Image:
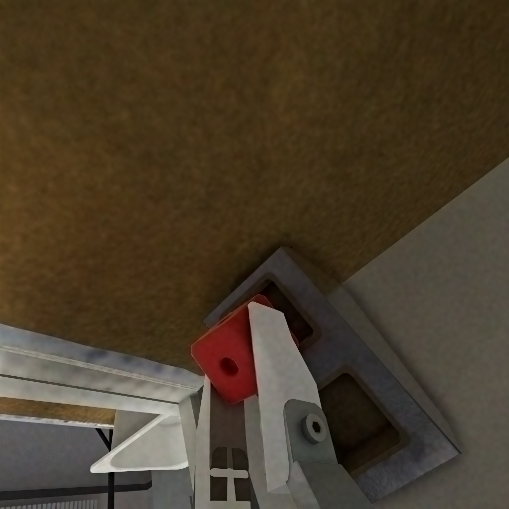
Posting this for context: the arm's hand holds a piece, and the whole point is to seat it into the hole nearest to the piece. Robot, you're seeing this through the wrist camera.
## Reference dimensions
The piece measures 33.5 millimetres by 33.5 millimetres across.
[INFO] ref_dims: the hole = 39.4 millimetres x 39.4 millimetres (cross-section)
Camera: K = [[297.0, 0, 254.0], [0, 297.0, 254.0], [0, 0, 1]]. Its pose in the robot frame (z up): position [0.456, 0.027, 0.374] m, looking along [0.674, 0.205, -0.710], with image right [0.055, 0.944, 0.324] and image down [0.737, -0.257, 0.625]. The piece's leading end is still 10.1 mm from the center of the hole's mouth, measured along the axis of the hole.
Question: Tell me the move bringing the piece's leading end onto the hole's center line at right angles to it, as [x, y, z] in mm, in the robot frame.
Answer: [-0.1, -0.1, -0.2]

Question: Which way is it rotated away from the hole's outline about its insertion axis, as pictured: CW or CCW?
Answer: CW

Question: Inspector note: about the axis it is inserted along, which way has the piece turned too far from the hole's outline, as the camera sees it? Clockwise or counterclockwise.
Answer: clockwise

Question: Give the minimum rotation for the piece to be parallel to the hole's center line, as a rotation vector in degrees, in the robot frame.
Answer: [0, -12, -13]

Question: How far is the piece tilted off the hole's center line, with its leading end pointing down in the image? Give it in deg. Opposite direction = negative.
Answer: -17

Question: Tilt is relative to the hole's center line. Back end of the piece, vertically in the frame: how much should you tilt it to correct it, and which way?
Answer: 17°, up

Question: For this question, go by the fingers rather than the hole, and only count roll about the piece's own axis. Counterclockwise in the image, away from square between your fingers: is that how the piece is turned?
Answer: No

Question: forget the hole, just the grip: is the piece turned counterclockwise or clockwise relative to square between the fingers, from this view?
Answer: clockwise

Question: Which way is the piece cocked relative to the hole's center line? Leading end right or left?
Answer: right

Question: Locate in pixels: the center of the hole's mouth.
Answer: [266, 325]

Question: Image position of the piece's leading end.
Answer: [260, 329]

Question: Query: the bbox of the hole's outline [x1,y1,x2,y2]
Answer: [222, 276, 315, 374]

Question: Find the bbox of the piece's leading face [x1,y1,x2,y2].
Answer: [223, 290, 302, 365]

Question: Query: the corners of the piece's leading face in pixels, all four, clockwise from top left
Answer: [223, 318], [263, 290], [302, 343], [258, 365]

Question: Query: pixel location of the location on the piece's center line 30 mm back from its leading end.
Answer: [232, 362]

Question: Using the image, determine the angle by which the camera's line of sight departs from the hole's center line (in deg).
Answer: 23°

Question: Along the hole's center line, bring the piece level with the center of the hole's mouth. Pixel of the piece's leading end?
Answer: [266, 325]
